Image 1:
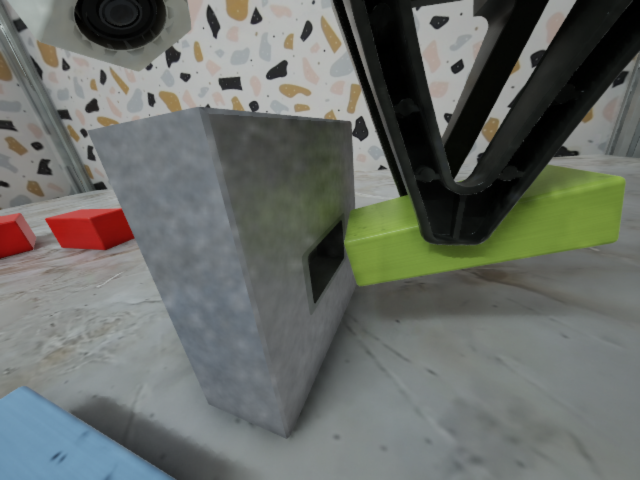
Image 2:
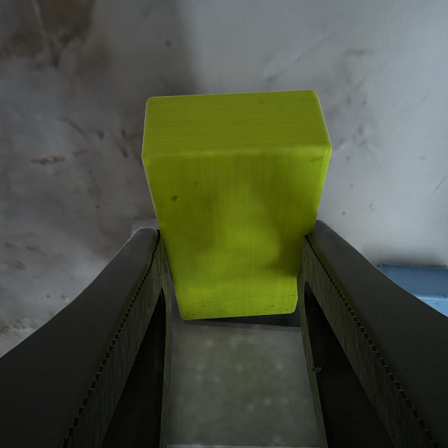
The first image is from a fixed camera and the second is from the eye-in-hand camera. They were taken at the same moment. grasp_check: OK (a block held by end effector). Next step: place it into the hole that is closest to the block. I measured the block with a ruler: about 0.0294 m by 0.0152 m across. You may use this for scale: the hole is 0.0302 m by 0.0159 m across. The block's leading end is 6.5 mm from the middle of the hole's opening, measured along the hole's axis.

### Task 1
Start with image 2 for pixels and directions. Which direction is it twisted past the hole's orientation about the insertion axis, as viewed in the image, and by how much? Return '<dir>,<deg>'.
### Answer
counterclockwise,2

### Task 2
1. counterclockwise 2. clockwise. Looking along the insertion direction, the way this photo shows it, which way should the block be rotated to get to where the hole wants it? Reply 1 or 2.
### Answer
2

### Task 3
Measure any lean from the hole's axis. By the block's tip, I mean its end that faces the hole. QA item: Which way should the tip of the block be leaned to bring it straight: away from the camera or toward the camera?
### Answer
The tip should be leaned 16° toward the camera.

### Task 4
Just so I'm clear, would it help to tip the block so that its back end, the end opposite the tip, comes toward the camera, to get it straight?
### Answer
No

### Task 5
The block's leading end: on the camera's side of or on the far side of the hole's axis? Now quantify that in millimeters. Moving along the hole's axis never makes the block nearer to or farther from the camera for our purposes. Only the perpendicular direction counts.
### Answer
Camera's side, 4.2 mm

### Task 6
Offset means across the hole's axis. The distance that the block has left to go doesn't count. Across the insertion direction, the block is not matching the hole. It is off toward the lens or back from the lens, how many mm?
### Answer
Toward the lens, 4.2 mm.

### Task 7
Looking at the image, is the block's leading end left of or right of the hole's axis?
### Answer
Left

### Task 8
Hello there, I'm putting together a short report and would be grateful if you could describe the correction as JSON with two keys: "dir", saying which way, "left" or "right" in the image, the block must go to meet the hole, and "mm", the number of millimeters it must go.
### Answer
{"dir": "right", "mm": 3.9}

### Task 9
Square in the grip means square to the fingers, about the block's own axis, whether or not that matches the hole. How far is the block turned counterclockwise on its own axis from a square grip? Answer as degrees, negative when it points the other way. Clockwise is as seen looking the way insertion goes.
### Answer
1
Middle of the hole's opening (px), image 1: [329, 256]
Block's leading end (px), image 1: [352, 243]
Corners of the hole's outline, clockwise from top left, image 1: [341, 218], [344, 257], [314, 305], [307, 256]
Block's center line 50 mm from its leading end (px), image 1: [532, 203]
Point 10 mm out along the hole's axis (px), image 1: [359, 259]
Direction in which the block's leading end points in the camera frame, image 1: [-0.93, 0.22, 0.28]
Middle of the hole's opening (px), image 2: [248, 300]
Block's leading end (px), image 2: [236, 292]
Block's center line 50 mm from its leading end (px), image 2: [235, 156]
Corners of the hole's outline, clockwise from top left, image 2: [195, 275], [295, 284], [304, 327], [195, 319]
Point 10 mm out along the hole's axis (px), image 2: [256, 276]
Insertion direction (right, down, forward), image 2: [-0.19, 0.75, 0.63]
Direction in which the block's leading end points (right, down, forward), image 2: [0.01, 0.59, 0.81]
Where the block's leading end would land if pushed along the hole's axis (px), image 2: [231, 307]
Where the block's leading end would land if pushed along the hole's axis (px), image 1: [334, 242]
